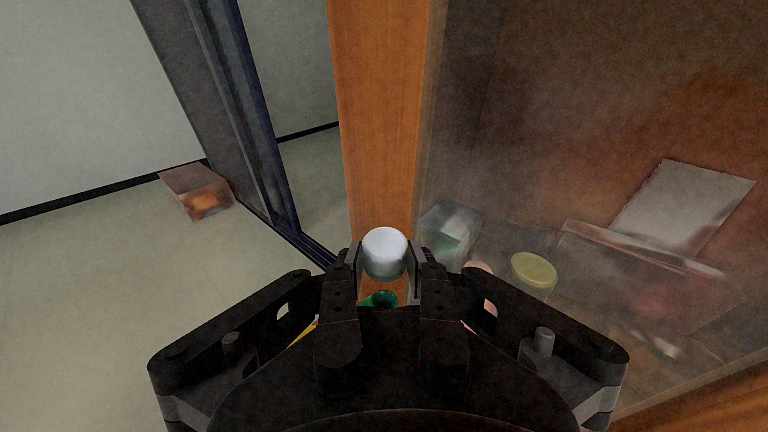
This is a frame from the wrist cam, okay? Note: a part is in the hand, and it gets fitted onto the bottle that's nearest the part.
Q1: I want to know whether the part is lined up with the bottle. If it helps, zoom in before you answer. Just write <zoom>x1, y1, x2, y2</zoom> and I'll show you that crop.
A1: <zoom>310, 210, 440, 340</zoom>
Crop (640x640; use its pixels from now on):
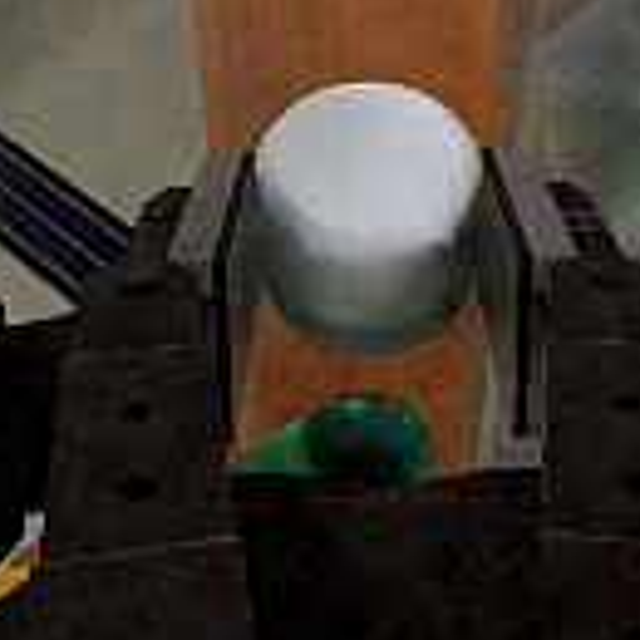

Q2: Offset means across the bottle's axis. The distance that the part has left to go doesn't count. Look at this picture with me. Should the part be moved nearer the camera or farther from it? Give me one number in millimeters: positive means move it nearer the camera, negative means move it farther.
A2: +8.1 mm

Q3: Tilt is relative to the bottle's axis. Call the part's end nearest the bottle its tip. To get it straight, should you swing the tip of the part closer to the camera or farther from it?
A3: closer
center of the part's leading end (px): (367, 261)
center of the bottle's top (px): (363, 450)
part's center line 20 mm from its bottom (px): (368, 175)
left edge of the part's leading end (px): (261, 260)
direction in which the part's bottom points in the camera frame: [0.00, 0.72, 0.69]
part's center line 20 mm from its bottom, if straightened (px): (368, 163)
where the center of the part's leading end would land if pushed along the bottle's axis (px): (366, 406)
